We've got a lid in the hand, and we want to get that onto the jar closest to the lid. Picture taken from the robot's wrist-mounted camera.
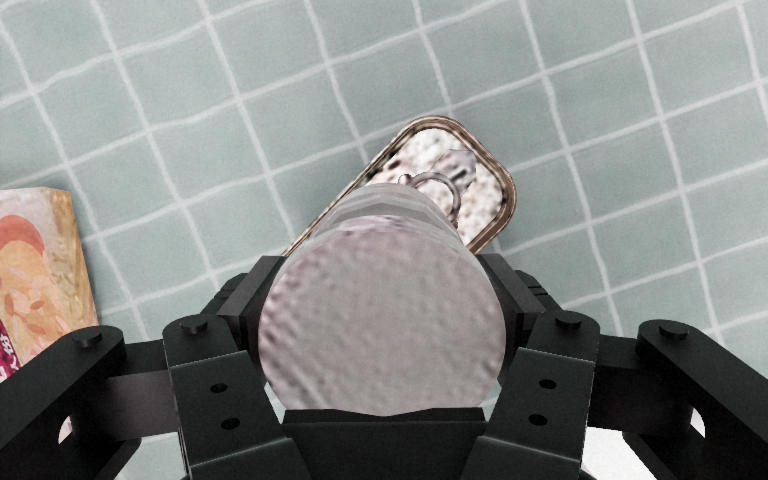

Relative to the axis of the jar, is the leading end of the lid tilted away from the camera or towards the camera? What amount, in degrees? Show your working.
If it were straight, the lid would be seen about 20° from end-on
It's seen about 28° from end-on
Its rear end leans 28 - 20 = 8° away from the camera, so its leading end points towards the camera
So: Towards, 8°
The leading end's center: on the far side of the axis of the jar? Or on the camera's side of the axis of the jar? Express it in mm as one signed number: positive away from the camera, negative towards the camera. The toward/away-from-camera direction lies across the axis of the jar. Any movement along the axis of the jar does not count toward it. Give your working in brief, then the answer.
Leading end at (381, 324), jar at (384, 283)
Gap along the axis ≈ 27.5 mm
Pushed straight on, it lands at (383, 290)
Its miss has a component of 7.3 px away from the camera
Scale that way ≈ 3.41 px/mm
Offset = 7.3 / 3.41 = 2.1 mm
So: +2.1
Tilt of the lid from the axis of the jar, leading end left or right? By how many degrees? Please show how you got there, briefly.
Leading end at (381, 324)
10 mm back along its center line: (382, 346)
If it were straight, that would be at (380, 340)
The difference has a component of 1.9 px right
At about 4.55 px/mm, that's 1.9 / 4.55 = 0.4 mm
Its rear end leans asin(0.4 / 10) = 2° that way, so its leading end points left
So: Left, 2°
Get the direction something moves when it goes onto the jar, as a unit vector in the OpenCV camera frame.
[0.02, -0.21, 0.98]
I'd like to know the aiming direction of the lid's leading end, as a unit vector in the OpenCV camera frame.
[-0.01, -0.34, 0.94]
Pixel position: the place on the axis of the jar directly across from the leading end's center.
(382, 316)
